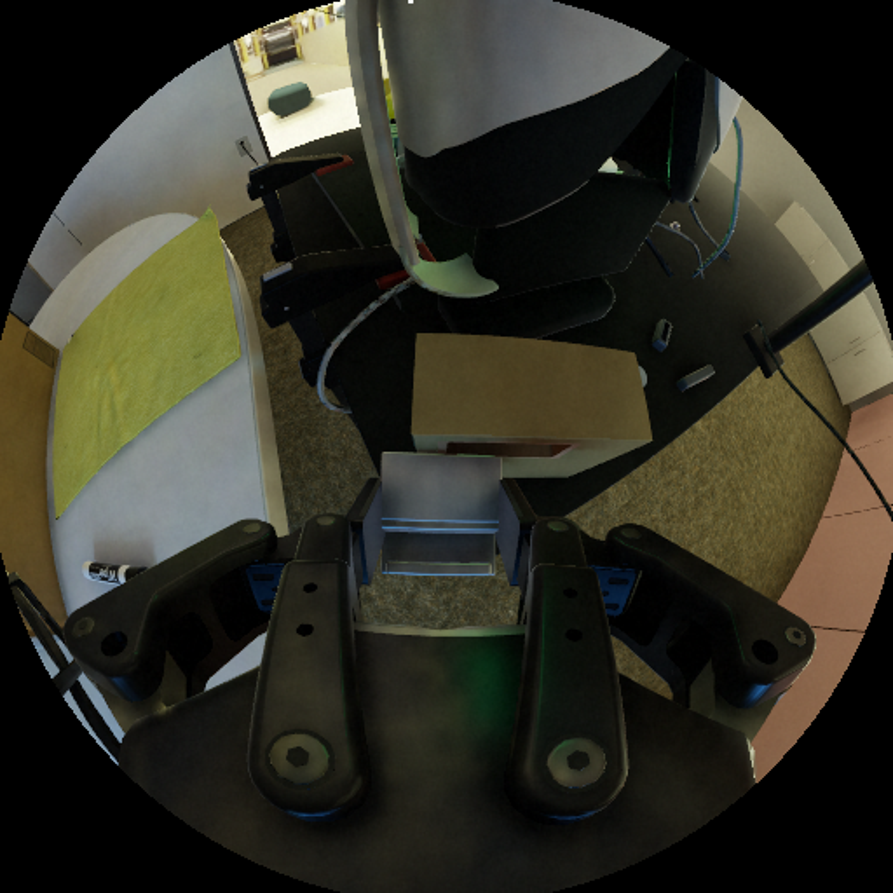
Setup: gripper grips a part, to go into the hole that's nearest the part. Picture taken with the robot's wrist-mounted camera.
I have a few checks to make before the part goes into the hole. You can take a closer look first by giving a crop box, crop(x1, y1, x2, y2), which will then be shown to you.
crop(310, 320, 700, 710)
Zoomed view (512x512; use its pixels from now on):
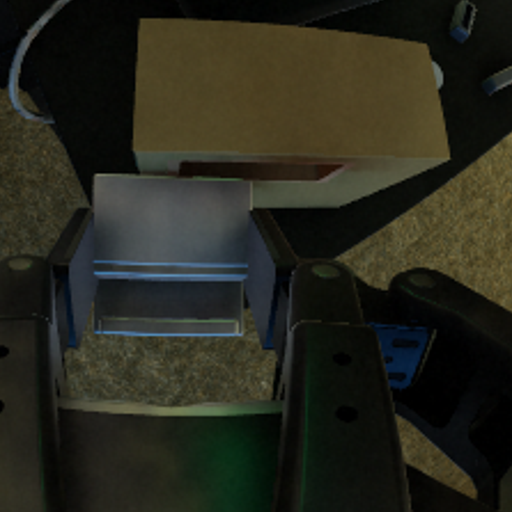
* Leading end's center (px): (172, 186)
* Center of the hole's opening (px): (258, 172)
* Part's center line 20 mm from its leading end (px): (171, 255)
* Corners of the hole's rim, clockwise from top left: (180, 160), (345, 164), (318, 181), (177, 178)
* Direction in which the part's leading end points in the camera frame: [0.01, -0.93, 0.38]
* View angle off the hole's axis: 77°
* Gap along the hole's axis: 2.9 mm
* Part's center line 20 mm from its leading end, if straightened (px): (171, 256)
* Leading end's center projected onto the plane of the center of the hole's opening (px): (172, 176)
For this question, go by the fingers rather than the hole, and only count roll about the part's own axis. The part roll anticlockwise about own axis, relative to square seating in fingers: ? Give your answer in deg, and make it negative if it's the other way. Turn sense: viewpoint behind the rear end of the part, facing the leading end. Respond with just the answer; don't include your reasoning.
-2
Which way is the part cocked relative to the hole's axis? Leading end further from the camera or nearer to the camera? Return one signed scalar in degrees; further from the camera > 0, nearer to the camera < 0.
8
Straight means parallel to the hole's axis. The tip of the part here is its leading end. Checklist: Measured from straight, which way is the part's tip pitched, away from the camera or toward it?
The tip is pitched 8° away from the camera.
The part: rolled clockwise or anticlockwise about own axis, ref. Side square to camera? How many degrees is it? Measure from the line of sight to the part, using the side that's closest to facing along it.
Clockwise, 2°
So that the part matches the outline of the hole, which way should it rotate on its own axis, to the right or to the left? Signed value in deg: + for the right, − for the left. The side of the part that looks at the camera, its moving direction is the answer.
-1
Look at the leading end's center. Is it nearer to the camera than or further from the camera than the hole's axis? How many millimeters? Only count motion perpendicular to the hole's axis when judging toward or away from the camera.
Unclear from this view: probably between 3.0 mm nearer and 8.0 mm further. A closer look or another angle would help.
